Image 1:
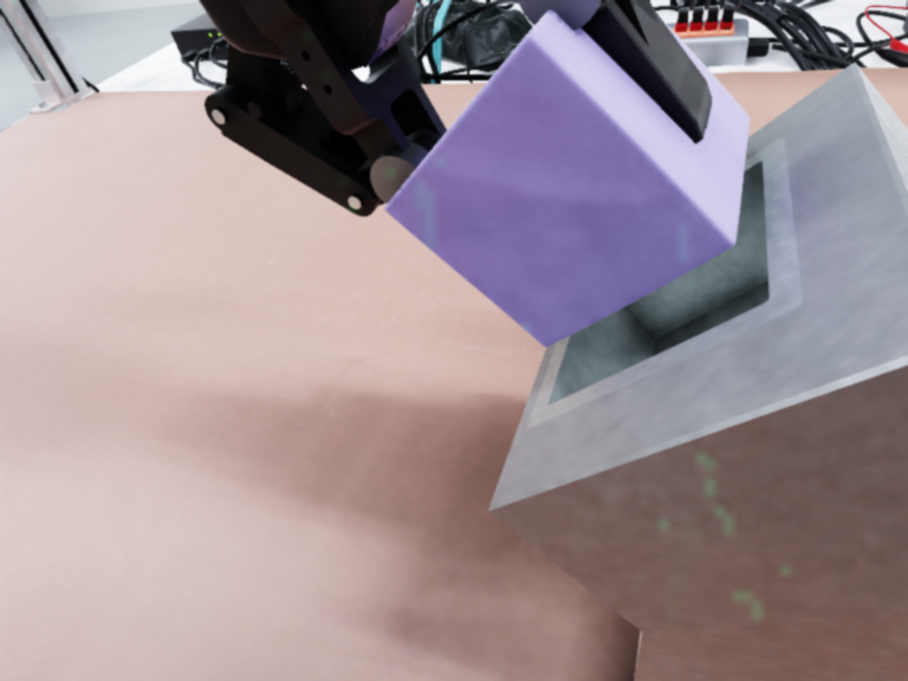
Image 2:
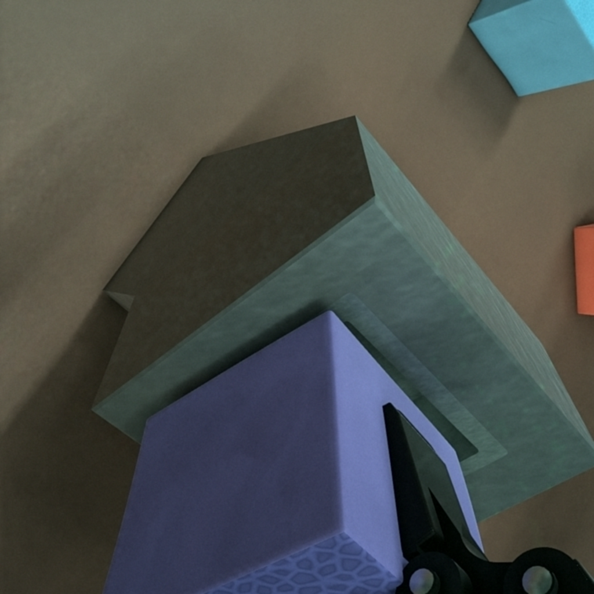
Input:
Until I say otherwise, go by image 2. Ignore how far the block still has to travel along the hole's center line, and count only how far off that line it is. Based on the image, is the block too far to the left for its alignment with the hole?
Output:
Yes

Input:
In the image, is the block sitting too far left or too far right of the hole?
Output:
Left

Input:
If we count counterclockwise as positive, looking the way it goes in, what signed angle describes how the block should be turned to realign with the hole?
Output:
4°

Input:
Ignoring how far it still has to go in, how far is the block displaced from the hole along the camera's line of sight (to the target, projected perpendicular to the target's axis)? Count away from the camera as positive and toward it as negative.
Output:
-11.2 mm

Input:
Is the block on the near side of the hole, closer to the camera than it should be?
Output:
Yes

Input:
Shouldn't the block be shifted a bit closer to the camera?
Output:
No
